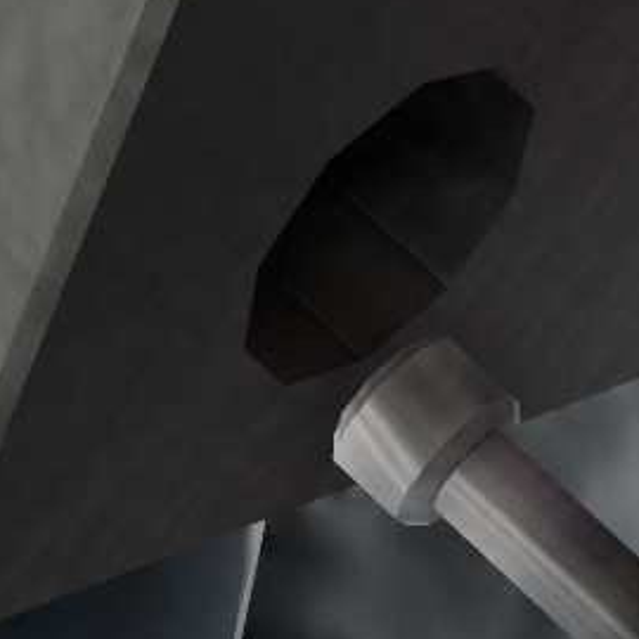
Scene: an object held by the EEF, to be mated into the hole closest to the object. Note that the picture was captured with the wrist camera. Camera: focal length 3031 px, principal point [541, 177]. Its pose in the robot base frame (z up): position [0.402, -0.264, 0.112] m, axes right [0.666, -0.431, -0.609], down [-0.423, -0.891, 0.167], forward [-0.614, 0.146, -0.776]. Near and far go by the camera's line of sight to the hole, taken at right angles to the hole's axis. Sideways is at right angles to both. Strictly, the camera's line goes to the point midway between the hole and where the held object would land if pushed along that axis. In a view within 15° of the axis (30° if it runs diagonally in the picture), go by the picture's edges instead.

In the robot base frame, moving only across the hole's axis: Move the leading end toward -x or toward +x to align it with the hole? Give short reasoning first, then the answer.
Move toward the bottom of the picture ≈ -3.2 mm, along [-0.72, -0.38, 0.58]
Move further from the camera ≈ 0.2 mm, along [-0.52, -0.27, -0.81]
x: -3.2 × -0.72 + 0.2 × -0.52 = 2.2 mm
Final answer: +x
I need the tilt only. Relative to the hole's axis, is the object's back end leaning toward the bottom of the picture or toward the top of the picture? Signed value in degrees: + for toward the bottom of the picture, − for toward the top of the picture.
0
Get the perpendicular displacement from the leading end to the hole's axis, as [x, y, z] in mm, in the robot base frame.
[2.1, 1.1, -2.0]
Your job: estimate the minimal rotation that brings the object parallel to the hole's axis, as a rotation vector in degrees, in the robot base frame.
[-6, -3, 5]
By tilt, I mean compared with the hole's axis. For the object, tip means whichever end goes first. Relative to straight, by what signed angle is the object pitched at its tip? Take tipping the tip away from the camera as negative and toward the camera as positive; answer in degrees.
+8°
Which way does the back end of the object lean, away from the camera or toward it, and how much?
Away from the camera, 8 degrees.
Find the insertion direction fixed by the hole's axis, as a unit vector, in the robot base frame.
[-0.47, 0.88, 0.00]
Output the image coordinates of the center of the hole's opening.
[392, 227]
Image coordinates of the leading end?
[383, 391]
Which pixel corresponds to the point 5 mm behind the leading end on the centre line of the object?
[529, 526]
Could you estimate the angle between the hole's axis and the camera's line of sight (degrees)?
64°
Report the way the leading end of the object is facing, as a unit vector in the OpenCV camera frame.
[-0.72, -0.63, 0.28]
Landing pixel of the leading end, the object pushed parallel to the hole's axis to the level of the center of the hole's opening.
[304, 318]
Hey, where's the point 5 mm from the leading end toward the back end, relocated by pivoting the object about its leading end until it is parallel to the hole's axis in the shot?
[523, 520]
